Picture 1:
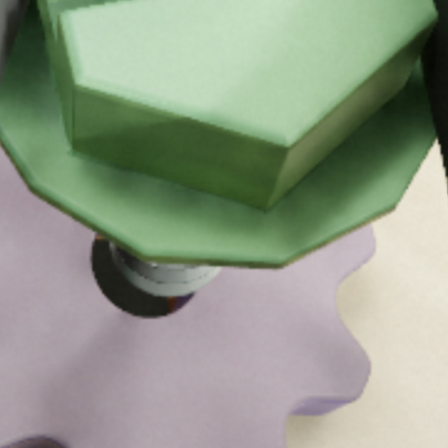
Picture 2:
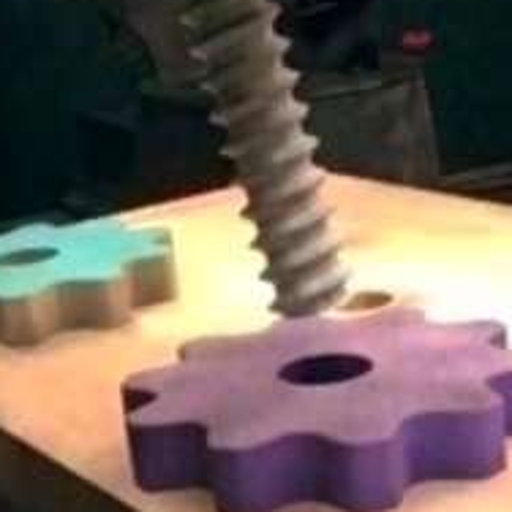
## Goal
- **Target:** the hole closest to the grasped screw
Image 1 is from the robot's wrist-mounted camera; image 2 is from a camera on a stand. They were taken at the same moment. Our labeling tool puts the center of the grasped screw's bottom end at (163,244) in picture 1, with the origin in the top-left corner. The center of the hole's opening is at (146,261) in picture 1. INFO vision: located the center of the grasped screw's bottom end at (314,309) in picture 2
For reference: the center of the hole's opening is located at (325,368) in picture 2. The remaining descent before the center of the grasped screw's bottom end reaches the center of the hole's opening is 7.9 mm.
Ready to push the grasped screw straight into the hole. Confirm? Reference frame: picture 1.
No. Tilt the grasped screw's tail end 11.6 degrees to the right and 3.0 degrees toward the bottom of the picture, pivoting on its leading end. Then push it straight in.
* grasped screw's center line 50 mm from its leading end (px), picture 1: (211,11)
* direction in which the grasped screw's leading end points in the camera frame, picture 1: [0.01, 0.46, 0.89]
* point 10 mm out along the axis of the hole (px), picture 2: (316,292)
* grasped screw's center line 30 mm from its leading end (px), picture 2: (244,71)
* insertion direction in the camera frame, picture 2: [0.10, 0.93, 0.36]
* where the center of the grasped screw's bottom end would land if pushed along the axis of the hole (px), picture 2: (320,369)
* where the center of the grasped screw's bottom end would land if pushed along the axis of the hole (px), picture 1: (142,264)
